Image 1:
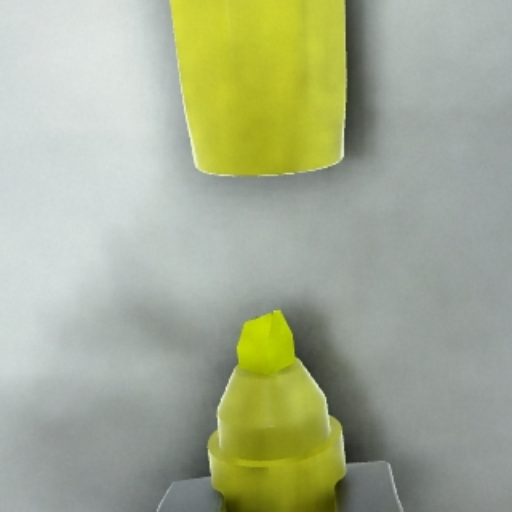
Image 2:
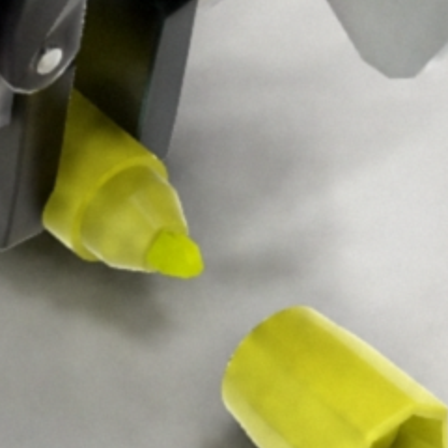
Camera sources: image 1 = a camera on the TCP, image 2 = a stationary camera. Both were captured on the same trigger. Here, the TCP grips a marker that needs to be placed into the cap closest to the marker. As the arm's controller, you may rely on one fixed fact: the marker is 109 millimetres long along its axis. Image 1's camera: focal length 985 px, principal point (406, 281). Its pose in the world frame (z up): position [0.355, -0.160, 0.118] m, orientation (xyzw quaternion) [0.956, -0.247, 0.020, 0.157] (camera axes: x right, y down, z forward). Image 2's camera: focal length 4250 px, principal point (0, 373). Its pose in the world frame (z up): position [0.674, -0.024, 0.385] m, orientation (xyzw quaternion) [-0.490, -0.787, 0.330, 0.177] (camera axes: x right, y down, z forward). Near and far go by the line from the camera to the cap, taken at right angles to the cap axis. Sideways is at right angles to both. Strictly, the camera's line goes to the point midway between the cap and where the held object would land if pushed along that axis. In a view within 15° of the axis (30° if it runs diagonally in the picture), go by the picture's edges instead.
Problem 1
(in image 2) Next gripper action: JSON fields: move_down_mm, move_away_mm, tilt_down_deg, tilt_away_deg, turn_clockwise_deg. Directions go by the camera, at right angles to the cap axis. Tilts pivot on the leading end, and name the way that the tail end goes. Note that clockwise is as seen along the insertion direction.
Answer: {"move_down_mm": 1.8, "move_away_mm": -0.7, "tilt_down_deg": -1, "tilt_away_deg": 2, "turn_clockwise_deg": 0}
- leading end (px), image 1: (264, 308)
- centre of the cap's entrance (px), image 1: (270, 162)
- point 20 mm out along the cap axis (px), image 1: (283, 333)
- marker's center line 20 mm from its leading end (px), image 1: (281, 467)
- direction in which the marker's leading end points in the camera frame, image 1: [-0.06, -0.96, -0.28]
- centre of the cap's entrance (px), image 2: (271, 359)
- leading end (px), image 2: (198, 276)
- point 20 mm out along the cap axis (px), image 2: (169, 271)
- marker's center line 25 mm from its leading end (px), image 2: (72, 169)
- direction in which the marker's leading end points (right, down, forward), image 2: [0.62, 0.56, -0.55]
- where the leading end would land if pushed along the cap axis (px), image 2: (283, 350)
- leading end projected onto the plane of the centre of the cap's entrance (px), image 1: (252, 163)
